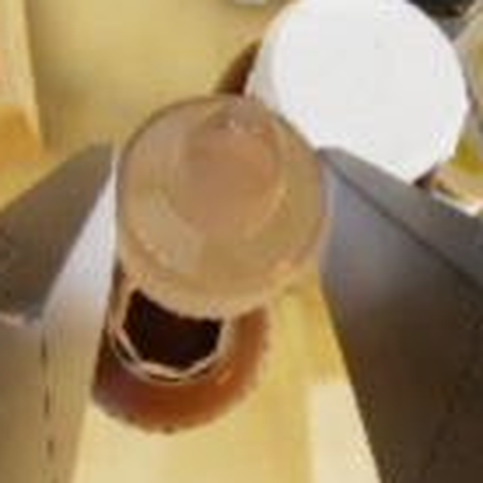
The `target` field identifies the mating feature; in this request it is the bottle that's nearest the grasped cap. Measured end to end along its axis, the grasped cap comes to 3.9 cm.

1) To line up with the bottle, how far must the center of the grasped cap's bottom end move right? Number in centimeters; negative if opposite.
-0.38

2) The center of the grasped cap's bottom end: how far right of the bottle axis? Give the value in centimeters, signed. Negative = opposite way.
0.38

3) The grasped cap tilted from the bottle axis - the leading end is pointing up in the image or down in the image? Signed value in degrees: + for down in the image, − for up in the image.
5

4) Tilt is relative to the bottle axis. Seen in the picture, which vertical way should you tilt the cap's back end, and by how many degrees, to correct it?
Down, 5°

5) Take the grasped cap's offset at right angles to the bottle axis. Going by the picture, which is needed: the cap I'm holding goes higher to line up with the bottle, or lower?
lower

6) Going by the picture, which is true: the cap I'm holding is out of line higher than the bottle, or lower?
higher

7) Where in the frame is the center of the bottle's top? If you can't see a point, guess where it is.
(176, 315)

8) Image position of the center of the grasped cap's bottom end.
(209, 225)

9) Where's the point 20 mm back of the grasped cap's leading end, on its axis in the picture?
(226, 177)

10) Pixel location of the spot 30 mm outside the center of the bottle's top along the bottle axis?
(185, 297)

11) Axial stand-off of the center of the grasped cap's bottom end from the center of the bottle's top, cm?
Unclear when looking along the axis: about 2.20 to 3.70 cm. A look from the side would settle it.

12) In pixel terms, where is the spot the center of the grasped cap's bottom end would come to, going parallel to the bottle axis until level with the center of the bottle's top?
(195, 259)

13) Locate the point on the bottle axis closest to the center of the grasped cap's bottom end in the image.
(186, 296)
